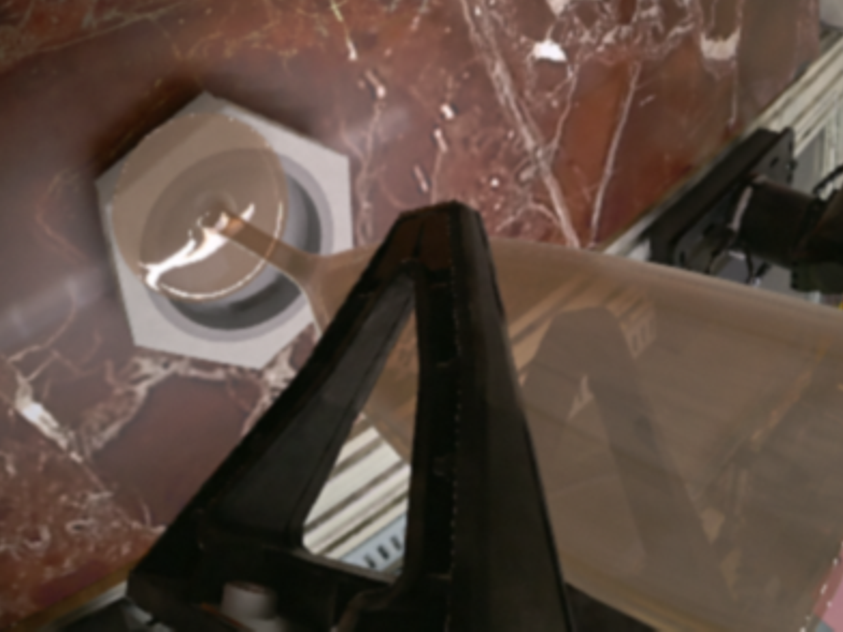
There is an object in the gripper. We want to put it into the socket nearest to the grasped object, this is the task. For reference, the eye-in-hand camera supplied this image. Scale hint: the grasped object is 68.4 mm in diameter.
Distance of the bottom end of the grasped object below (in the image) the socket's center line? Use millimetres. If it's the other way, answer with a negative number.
-23
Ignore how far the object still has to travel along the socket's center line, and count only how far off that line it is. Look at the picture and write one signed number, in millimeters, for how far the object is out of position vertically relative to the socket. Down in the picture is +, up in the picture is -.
-23 mm
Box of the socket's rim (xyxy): [154, 163, 321, 330]
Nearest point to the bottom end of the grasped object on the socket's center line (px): [247, 257]
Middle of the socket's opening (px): [241, 250]
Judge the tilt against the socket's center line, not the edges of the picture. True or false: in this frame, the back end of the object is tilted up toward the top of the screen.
True
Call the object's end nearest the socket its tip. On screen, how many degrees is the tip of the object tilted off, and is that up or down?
5°, down
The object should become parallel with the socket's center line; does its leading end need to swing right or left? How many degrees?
6° right
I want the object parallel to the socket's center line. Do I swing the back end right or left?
Left
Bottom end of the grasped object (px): [203, 209]
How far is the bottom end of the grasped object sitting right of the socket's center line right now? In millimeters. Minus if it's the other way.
-14
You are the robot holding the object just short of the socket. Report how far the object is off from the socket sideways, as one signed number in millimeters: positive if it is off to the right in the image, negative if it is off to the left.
-14 mm
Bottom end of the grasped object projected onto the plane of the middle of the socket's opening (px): [198, 203]
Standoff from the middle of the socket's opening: 7 mm
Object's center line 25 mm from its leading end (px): [231, 226]
